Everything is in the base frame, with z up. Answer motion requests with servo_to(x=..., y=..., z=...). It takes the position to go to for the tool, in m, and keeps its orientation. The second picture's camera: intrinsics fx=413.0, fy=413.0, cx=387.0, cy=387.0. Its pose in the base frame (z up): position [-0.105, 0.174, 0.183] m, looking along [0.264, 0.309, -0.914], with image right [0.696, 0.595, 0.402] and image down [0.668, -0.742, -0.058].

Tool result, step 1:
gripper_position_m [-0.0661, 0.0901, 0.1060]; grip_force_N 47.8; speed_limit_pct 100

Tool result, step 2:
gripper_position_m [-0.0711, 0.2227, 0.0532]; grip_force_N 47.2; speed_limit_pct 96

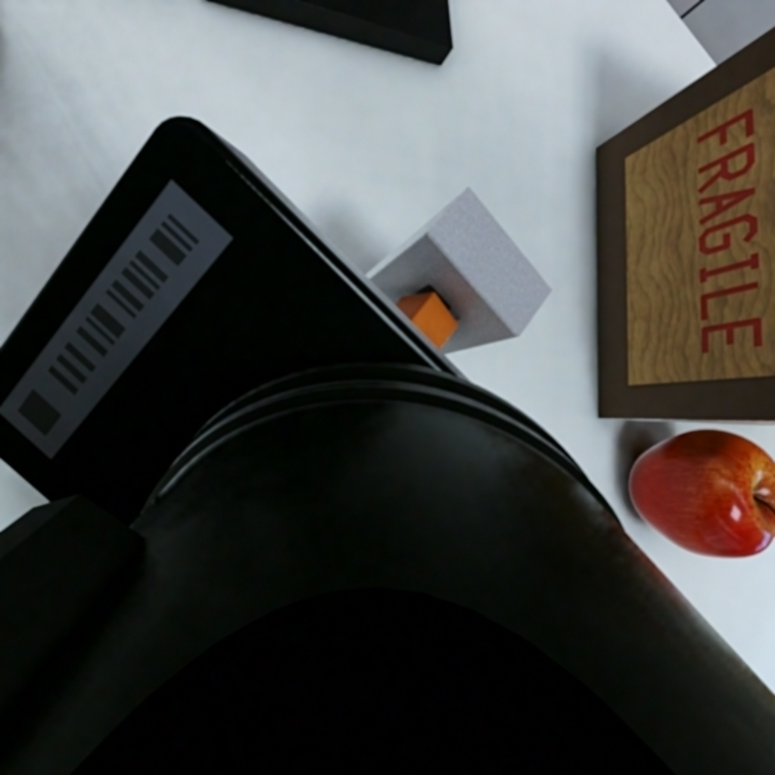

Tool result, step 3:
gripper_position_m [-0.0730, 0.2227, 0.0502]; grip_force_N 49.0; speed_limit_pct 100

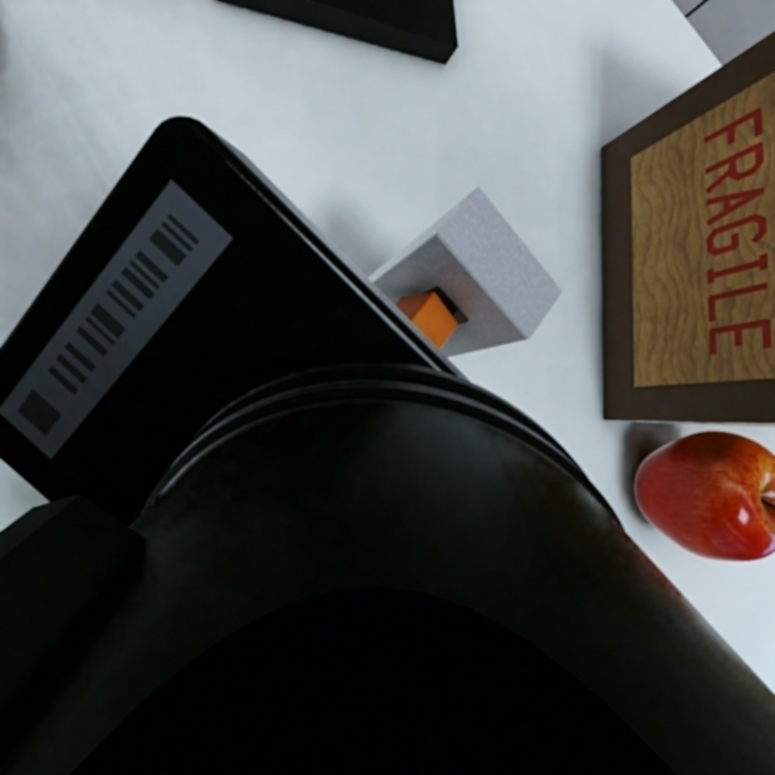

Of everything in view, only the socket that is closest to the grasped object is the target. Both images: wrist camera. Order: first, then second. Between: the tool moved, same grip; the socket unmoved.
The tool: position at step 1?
[-0.0661, 0.0901, 0.1060]
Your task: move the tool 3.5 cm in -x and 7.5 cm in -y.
servo_to(x=-0.1080, y=0.1477, z=0.0502)
